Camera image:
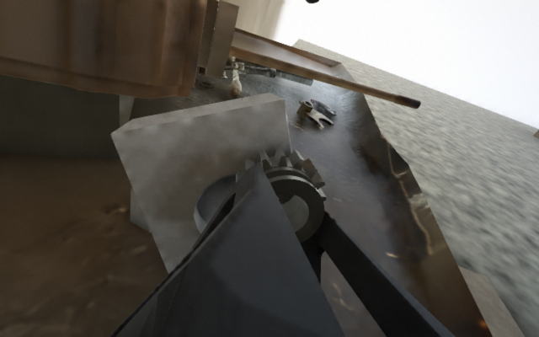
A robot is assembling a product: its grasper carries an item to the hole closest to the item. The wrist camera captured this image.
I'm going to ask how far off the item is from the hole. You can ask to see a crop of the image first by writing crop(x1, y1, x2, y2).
crop(150, 57, 430, 337)
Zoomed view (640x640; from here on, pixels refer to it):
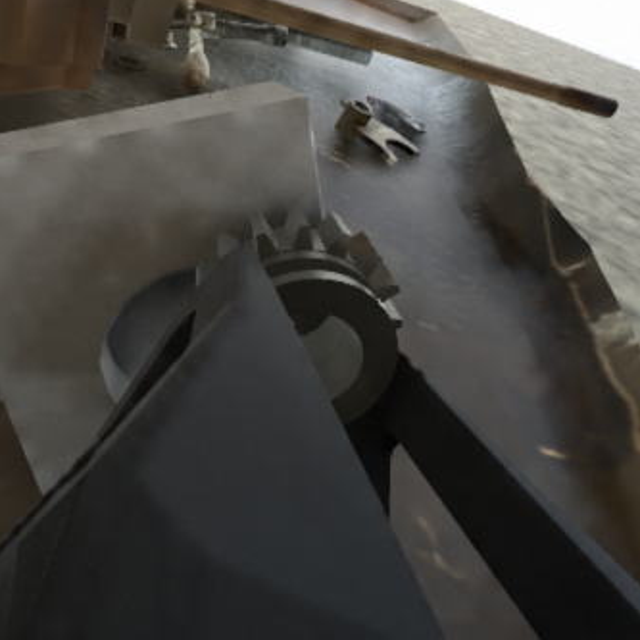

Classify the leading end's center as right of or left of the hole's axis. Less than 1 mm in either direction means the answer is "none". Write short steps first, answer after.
Leading end at [289, 299], hole at [201, 356]
Gap along the axis ≈ 2.3 mm
Pushed straight in, it lands at [287, 294]
Its miss has a component of 100.9 px right
Scale that way ≈ 4.97 px/mm
Offset = 100.9 / 4.97 = 20.3 mm
Final answer: right

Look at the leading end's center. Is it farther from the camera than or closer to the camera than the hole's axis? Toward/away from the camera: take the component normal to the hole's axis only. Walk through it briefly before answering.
Leading end at [289, 299], hole at [201, 356]
Gap along the axis ≈ 2.3 mm
Pushed straight in, it lands at [287, 294]
Its miss has a component of 30.0 px closer to the camera
Scale that way ≈ 4.34 px/mm
Offset = 30.0 / 4.34 = 6.9 mm
Final answer: closer
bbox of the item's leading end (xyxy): [191, 205, 384, 381]
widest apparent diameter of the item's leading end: 197 px
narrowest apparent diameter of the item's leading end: 173 px
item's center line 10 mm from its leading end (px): [297, 324]
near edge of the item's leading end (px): [263, 209]
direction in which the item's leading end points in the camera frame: [-0.12, -0.39, 0.91]
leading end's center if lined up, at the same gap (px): [202, 362]
